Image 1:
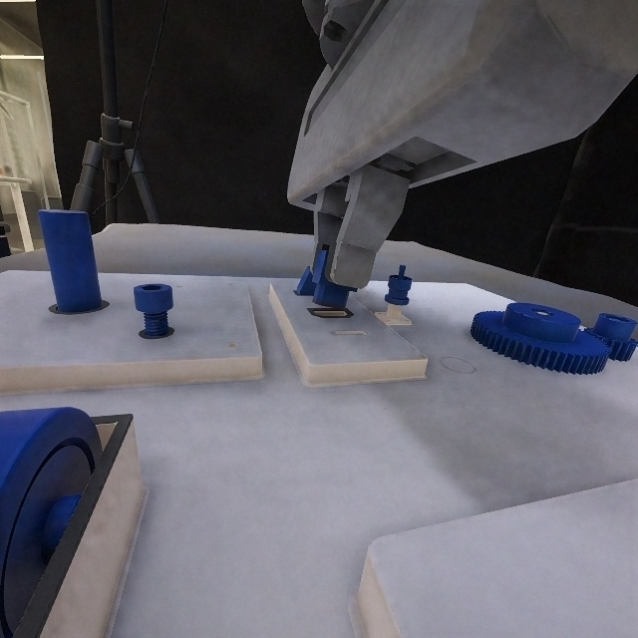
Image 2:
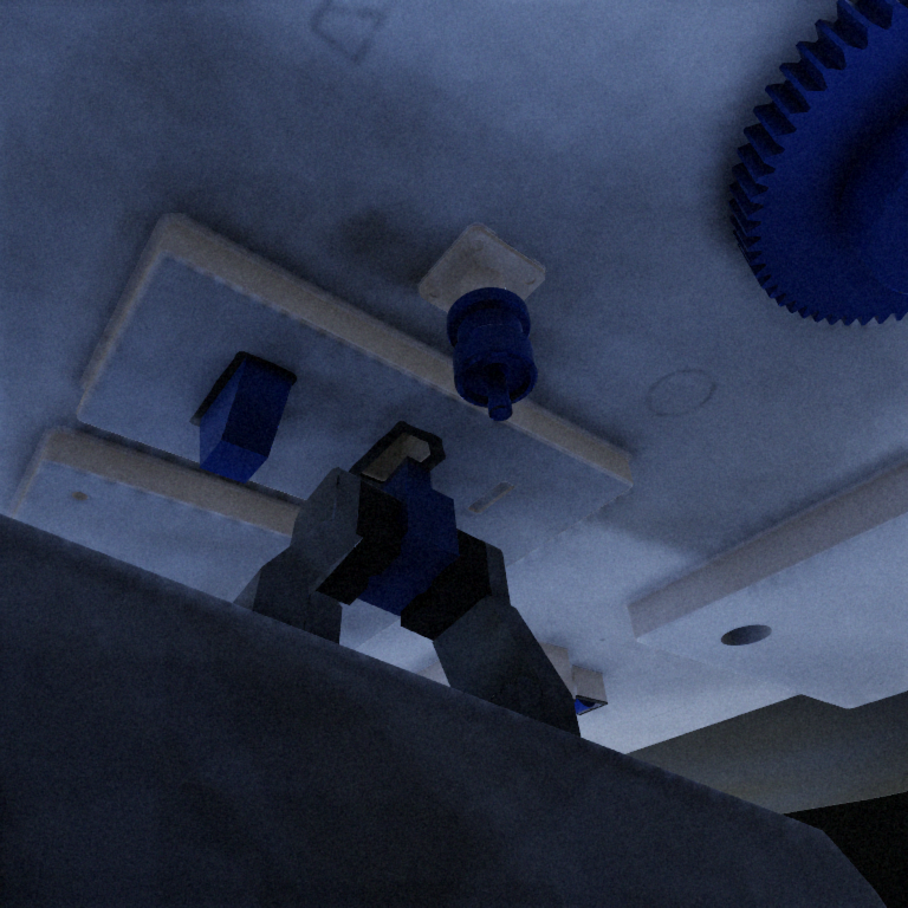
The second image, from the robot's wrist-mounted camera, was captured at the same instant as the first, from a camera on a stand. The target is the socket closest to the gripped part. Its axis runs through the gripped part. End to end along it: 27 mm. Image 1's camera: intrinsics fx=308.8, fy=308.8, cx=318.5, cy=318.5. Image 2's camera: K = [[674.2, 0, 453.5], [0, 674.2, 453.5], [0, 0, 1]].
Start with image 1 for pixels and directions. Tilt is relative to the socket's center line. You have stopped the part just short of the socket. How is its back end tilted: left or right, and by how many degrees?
Right, 8°
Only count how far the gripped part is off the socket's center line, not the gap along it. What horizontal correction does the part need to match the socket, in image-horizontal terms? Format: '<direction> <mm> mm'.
right 1.7 mm
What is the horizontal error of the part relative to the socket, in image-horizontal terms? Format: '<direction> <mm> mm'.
left 1.7 mm
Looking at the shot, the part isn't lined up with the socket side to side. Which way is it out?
Left
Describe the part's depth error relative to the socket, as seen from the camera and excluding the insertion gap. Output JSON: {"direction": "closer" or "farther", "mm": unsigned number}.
{"direction": "closer", "mm": 3.1}
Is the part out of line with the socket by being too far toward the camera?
Yes
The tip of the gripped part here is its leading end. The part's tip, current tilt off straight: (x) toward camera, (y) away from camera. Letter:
x
